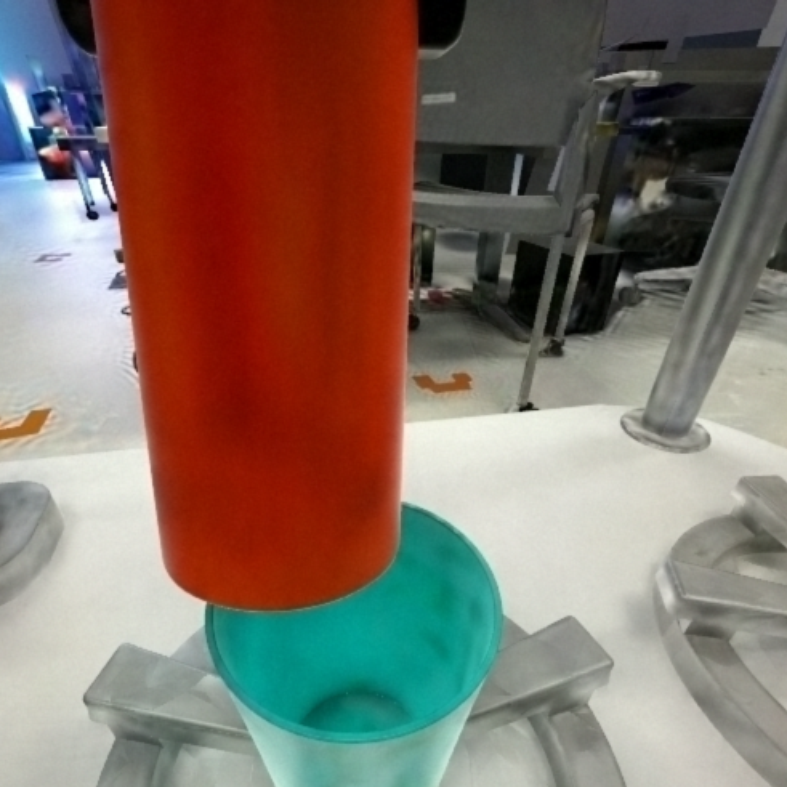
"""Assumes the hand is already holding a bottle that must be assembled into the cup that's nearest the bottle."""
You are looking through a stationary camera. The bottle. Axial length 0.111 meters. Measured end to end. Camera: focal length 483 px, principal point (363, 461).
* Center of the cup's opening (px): (354, 588)
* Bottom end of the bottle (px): (285, 542)
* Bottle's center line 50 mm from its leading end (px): (268, 180)
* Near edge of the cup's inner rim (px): (374, 731)
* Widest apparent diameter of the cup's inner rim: 283 px
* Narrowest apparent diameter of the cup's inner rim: 229 px
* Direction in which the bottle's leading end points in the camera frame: [-0.02, 0.93, 0.36]

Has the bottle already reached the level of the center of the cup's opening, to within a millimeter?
No
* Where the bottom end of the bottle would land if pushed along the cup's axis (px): (290, 583)

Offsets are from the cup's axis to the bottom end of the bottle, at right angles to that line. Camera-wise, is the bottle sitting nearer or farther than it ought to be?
farther

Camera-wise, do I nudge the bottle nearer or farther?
nearer

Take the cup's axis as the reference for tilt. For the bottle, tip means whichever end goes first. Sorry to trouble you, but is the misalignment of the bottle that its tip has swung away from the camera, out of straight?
No

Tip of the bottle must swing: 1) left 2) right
2
